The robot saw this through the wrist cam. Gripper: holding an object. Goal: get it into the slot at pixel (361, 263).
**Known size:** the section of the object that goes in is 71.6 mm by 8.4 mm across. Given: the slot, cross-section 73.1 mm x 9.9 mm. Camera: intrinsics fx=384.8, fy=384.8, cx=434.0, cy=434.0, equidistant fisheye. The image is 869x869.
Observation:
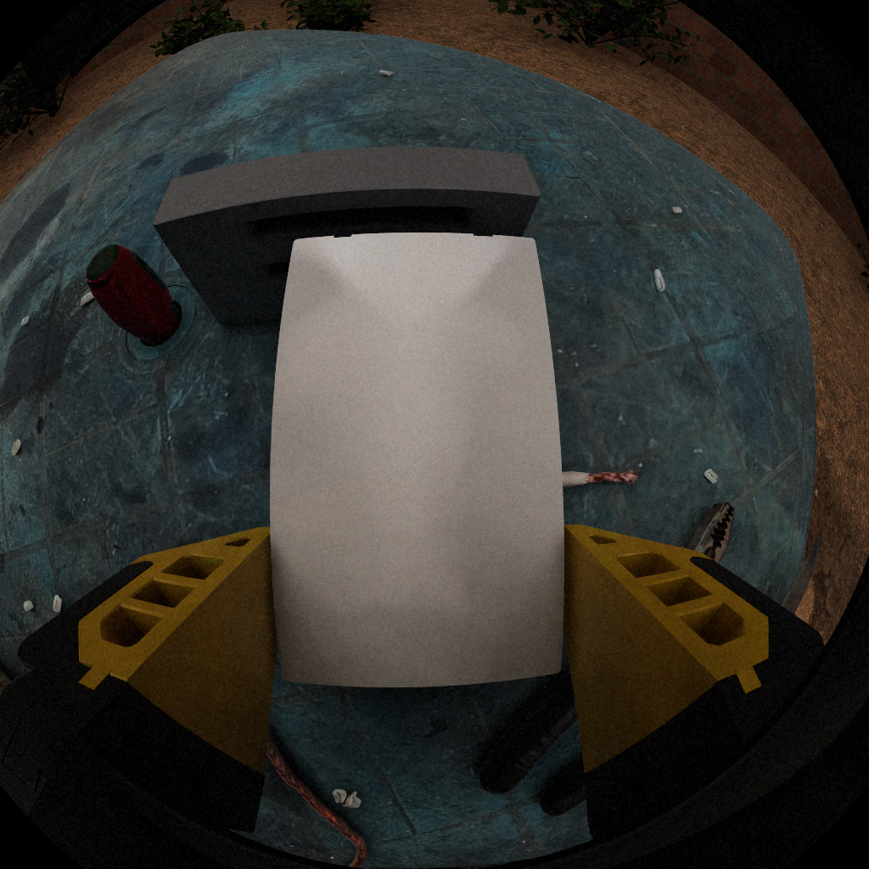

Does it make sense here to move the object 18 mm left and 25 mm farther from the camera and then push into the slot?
No. Swing the object's rear end 4° right and 4° closer to the camera, pivoting on its leading end. Roll it 5° clockwise, as seen from its rear end. Then make that move, and push it straight in.
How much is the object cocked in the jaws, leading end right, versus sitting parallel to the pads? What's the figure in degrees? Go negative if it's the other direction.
-1
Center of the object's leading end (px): (413, 238)
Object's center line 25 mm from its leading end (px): (413, 310)
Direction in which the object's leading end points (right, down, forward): [-0.03, -0.99, 0.17]
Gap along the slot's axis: 13 mm
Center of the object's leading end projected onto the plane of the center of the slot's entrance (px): (410, 210)
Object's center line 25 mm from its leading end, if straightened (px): (421, 306)
